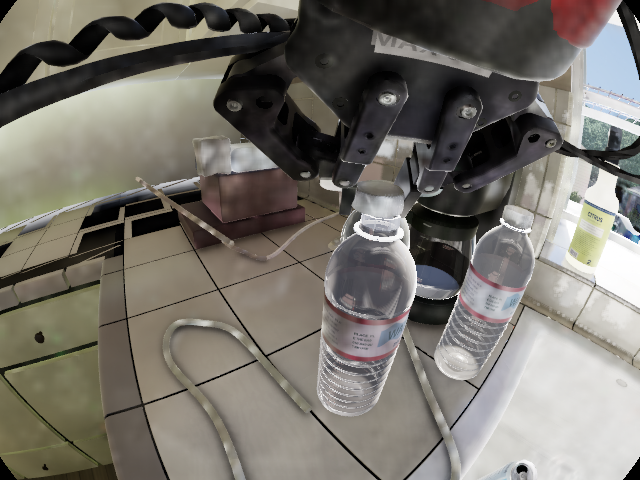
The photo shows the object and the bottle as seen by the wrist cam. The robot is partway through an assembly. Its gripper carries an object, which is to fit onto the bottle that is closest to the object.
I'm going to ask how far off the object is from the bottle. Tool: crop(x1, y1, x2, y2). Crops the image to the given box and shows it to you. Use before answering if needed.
crop(330, 150, 430, 250)
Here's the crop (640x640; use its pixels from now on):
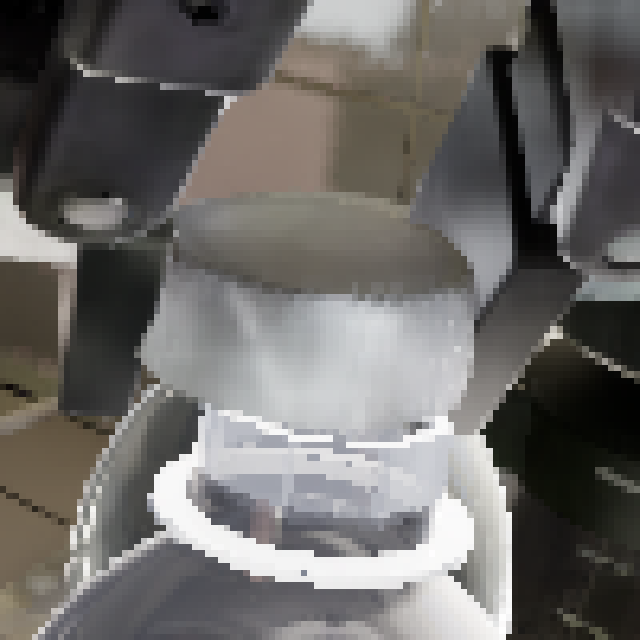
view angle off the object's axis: 68°
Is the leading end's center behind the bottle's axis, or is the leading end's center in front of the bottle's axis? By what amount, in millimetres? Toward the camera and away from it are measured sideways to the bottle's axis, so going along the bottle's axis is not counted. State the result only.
8 mm in front
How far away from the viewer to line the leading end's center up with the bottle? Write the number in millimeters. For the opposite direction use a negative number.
8
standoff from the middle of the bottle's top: 6 mm
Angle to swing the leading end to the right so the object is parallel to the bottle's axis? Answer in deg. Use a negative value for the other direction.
0
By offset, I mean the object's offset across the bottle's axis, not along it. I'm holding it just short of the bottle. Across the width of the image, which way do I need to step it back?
To the right.
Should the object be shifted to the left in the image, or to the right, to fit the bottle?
It should be shifted to the right.
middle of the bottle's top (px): (327, 401)
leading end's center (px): (300, 361)
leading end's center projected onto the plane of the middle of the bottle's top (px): (292, 425)
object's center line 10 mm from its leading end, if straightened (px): (313, 253)
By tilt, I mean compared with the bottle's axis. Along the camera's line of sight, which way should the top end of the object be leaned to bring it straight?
Away from the camera
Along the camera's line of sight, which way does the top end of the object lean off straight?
Toward the camera
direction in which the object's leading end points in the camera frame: [-0.03, 0.86, 0.50]
